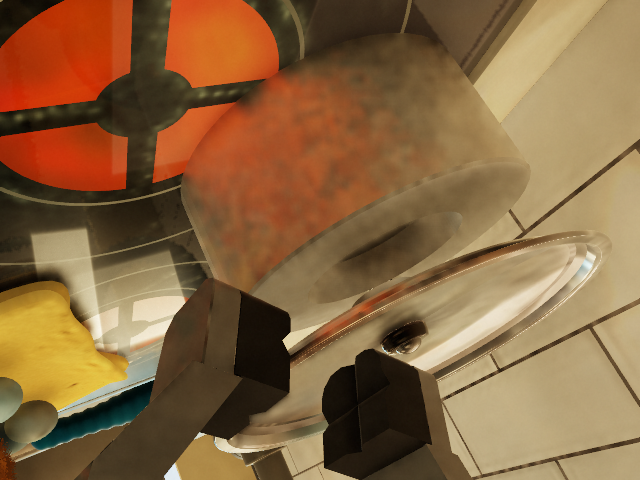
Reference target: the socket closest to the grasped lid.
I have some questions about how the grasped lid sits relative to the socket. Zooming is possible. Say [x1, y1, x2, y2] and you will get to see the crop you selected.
[180, 120, 540, 480]
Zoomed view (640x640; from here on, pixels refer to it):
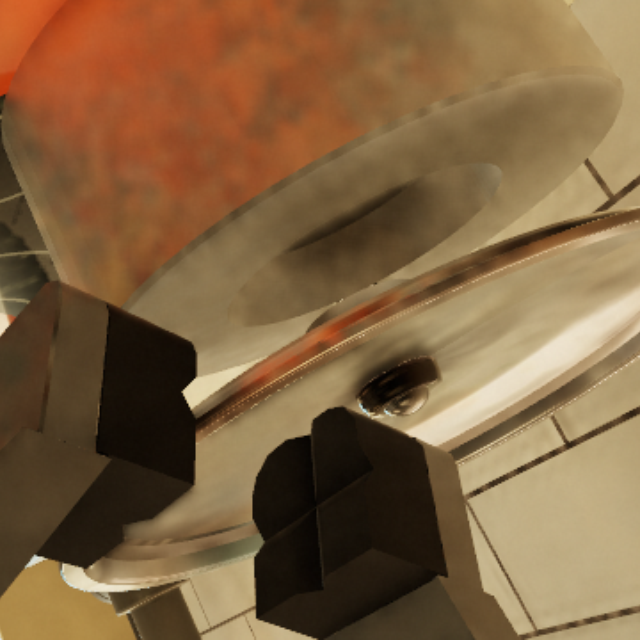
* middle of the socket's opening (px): (365, 250)
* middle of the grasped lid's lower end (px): (361, 313)
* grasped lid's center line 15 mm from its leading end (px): (413, 412)
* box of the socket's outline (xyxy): [227, 162, 502, 326]
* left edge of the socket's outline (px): (232, 323)
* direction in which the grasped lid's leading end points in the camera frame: [-0.40, -0.80, 0.44]
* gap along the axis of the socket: 7 mm
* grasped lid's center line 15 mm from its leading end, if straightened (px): (415, 414)
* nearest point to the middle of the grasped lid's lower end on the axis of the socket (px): (389, 294)
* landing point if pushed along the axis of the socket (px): (337, 270)
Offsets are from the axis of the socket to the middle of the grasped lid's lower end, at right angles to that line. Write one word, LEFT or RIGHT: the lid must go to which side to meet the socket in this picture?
RIGHT
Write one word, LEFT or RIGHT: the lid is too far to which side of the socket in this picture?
LEFT
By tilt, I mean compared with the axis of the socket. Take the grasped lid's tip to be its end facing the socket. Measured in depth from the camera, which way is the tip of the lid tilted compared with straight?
Away from the camera
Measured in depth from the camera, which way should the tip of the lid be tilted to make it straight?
Toward the camera
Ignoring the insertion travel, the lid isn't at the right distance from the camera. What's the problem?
It's too far from the camera.
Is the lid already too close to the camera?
No
